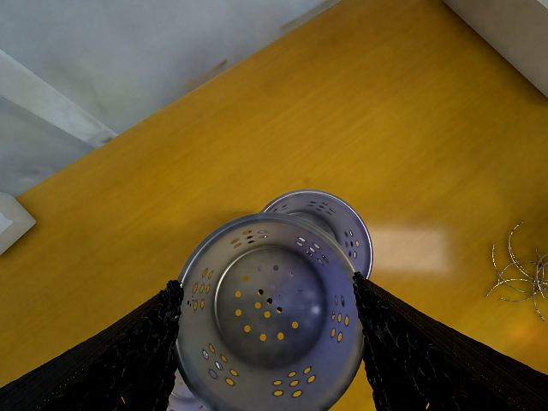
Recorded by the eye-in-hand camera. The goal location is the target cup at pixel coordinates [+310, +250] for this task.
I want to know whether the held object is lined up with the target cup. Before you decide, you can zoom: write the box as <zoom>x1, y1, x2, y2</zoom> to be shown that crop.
<zoom>100, 91, 420, 411</zoom>
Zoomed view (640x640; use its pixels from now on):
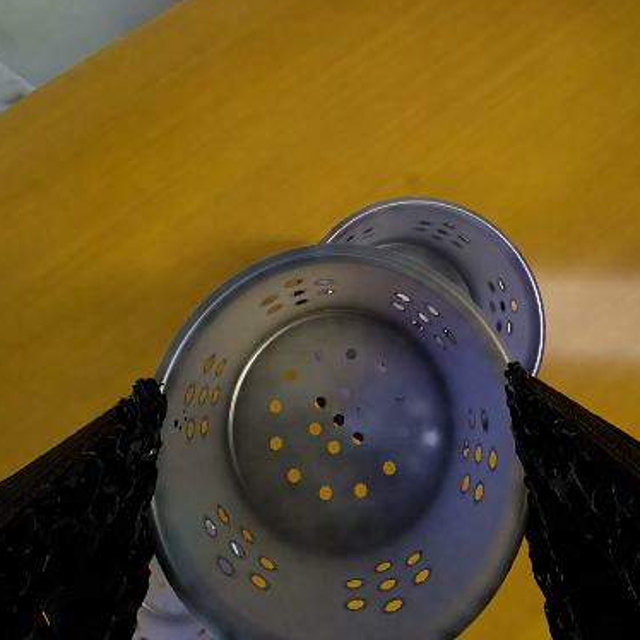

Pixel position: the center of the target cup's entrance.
(419, 320)

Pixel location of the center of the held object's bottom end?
(339, 420)

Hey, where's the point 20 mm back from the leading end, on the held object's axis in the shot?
(338, 424)

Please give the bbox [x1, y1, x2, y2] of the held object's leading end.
[225, 307, 451, 553]

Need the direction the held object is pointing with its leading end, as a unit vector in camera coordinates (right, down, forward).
[-0.01, 0.34, 0.94]

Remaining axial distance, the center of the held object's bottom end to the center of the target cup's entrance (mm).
Unclear when looking along the axis: about 0 to 11 mm. A side view would settle it.

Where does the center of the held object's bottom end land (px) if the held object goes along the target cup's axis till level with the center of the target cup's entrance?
(338, 413)

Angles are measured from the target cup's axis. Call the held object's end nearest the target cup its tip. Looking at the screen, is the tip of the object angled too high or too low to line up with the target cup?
Too low

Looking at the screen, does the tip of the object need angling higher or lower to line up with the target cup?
Higher

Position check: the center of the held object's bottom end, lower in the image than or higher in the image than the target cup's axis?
lower

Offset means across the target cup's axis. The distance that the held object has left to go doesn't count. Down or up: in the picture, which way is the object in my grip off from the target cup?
down

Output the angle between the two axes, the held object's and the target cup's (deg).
10
